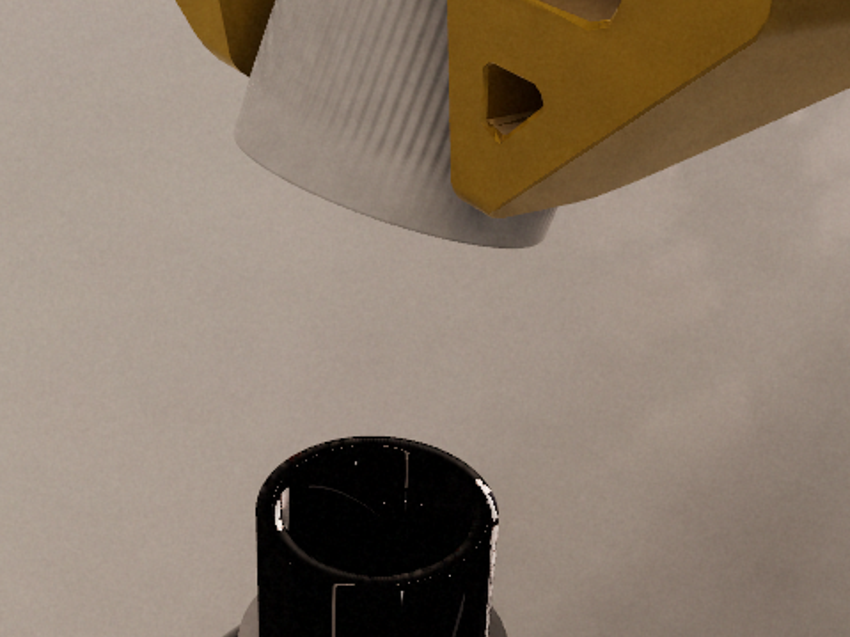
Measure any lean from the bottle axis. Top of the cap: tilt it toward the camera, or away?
Toward

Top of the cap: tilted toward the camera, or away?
Away

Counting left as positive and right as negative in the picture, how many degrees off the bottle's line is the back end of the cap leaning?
-18°

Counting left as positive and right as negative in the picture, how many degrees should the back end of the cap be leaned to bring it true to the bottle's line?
18°

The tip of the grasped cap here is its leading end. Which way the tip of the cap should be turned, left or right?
It should be turned to the right.
